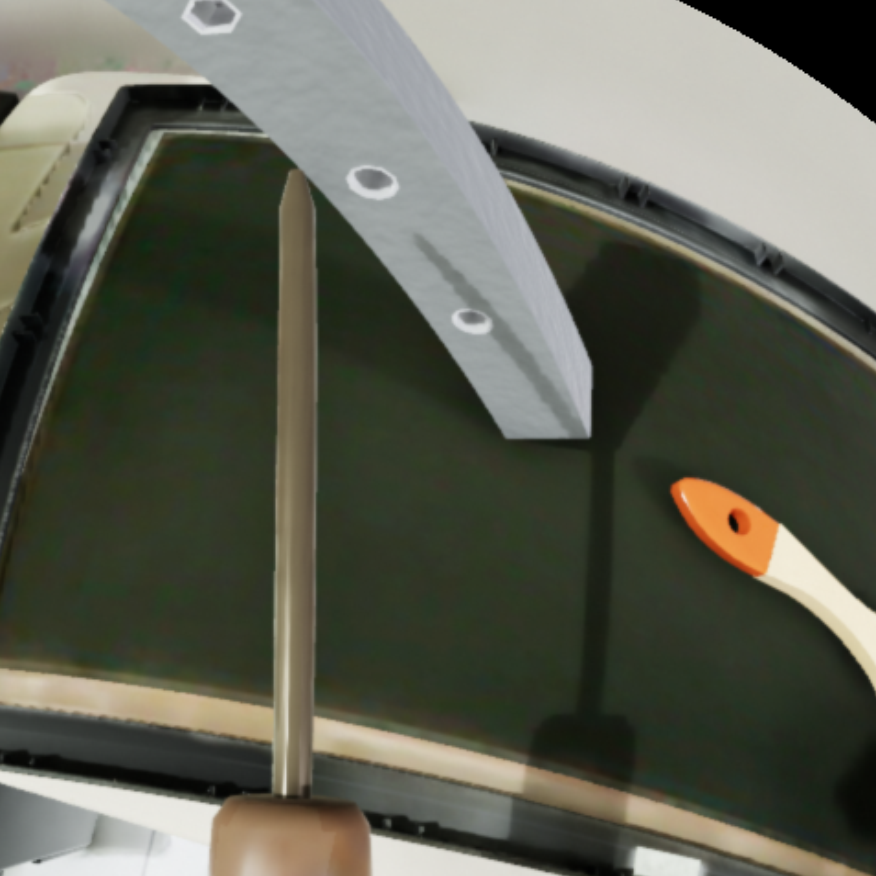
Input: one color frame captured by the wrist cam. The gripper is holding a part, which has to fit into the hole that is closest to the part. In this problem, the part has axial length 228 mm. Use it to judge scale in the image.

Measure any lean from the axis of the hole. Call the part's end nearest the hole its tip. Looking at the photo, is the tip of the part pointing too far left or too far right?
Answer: It's pointing too far left.

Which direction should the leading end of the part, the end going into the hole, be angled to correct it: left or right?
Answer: right

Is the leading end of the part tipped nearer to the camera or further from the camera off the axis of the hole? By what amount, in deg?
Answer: 7° nearer

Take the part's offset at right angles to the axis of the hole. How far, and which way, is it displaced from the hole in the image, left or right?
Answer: 12.8 mm left

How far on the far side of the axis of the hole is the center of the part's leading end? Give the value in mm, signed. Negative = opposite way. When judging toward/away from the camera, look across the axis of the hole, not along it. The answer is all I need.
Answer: -8.8
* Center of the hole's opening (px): (372, 182)
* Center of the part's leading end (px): (296, 173)
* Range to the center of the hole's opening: 15.3 cm
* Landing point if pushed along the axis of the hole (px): (307, 135)
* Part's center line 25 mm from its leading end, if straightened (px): (271, 264)
